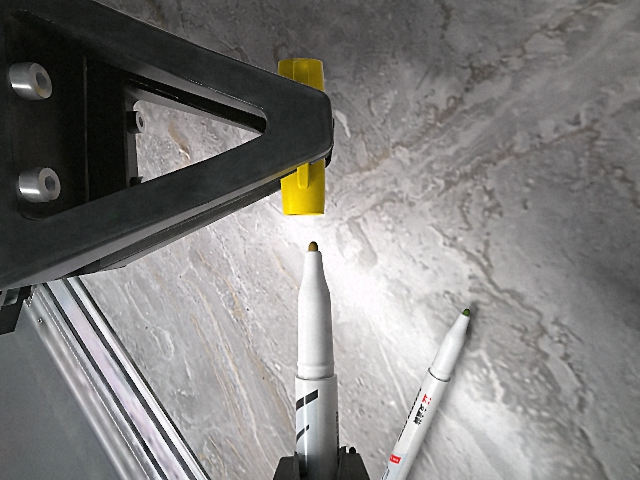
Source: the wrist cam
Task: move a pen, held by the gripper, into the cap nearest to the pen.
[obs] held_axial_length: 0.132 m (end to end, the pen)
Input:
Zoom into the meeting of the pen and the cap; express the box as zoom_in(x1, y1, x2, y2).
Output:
zoom_in(220, 190, 390, 360)
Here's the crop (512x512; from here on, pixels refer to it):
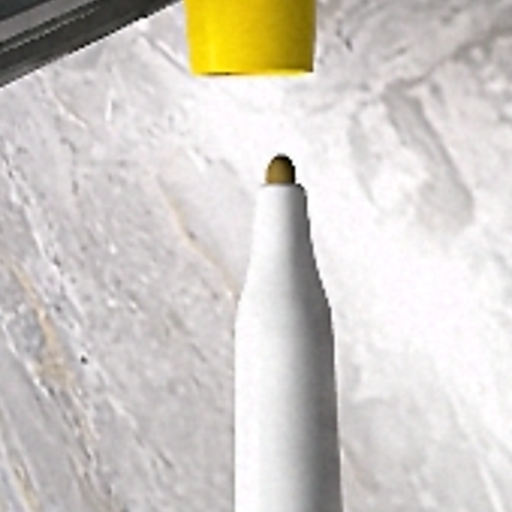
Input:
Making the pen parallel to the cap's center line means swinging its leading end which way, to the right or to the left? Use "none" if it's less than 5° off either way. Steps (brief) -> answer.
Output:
Leading end at (280, 153)
20 mm back along its center line: (286, 399)
If it were straight, that would be at (286, 393)
The difference has a component of 0.7 px to the left
At about 12.2 px/mm, that's 0.7 / 12.2 = 0.1 mm
Its rear end leans asin(0.1 / 20) = 0° that way
=> none
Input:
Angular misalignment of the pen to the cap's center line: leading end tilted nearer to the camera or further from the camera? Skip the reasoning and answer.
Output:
Further
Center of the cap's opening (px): (252, 74)
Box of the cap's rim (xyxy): [198, 71, 306, 76]
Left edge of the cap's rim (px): (198, 75)
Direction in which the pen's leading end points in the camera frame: [-0.03, -0.99, 0.14]
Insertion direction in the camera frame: [-0.02, -1.00, -0.02]
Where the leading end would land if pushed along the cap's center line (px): (278, 70)
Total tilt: 9°
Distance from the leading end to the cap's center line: 7.2 mm
